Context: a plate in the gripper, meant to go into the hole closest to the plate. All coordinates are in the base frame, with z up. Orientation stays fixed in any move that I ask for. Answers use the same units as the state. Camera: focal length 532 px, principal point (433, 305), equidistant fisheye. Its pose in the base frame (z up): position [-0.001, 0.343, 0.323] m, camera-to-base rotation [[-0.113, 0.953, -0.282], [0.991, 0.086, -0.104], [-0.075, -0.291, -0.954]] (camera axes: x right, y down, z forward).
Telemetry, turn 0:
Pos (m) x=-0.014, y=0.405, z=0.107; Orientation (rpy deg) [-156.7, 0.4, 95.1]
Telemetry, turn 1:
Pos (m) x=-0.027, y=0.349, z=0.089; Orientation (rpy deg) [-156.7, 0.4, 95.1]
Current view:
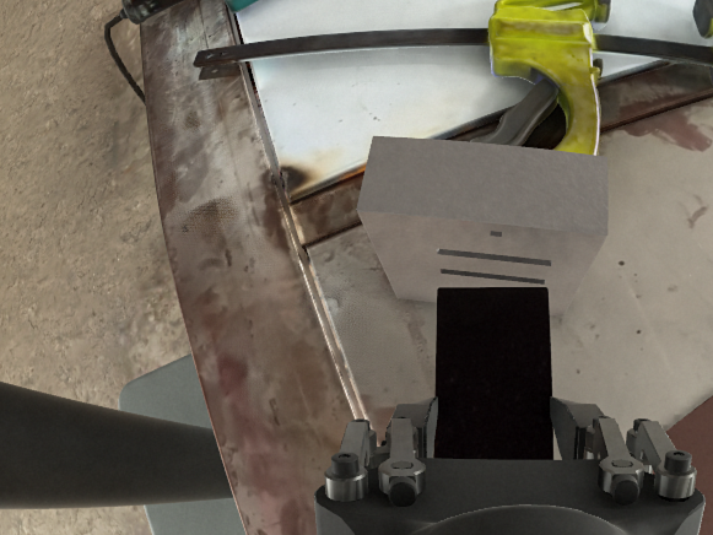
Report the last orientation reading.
[-156.7, 0.4, 95.1]
